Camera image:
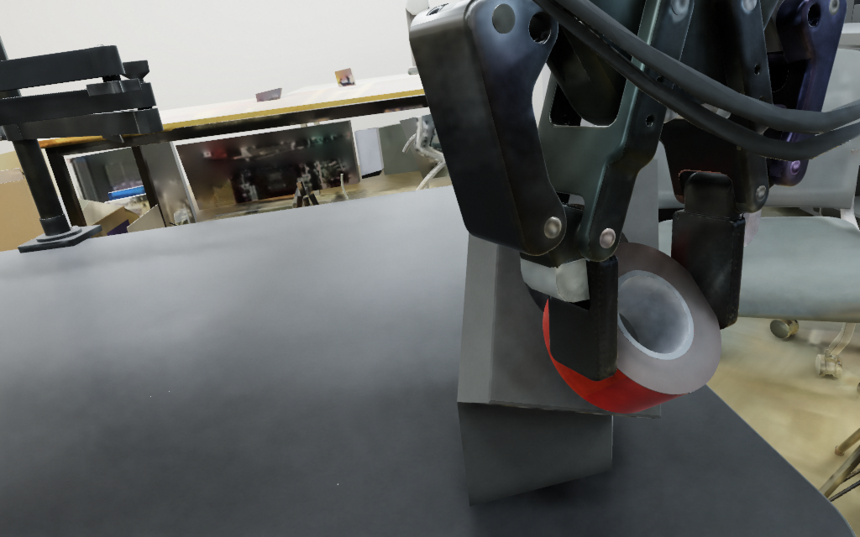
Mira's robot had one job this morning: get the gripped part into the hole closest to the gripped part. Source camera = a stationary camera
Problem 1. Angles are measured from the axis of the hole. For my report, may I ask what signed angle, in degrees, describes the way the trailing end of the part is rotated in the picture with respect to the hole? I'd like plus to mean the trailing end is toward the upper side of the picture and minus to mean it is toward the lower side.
+14°
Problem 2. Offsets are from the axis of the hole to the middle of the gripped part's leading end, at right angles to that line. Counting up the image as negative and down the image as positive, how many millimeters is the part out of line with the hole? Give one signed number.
+29 mm
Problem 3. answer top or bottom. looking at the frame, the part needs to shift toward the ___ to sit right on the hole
top
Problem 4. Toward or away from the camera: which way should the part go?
Away from the camera
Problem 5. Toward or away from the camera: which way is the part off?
Toward the camera
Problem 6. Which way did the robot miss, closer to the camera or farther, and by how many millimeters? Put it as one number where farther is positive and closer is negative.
-15 mm
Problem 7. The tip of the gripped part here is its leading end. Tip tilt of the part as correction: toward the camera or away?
As correction, the tip should be tilted 6° away from the camera.
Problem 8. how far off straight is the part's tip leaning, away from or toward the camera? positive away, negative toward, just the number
-6°
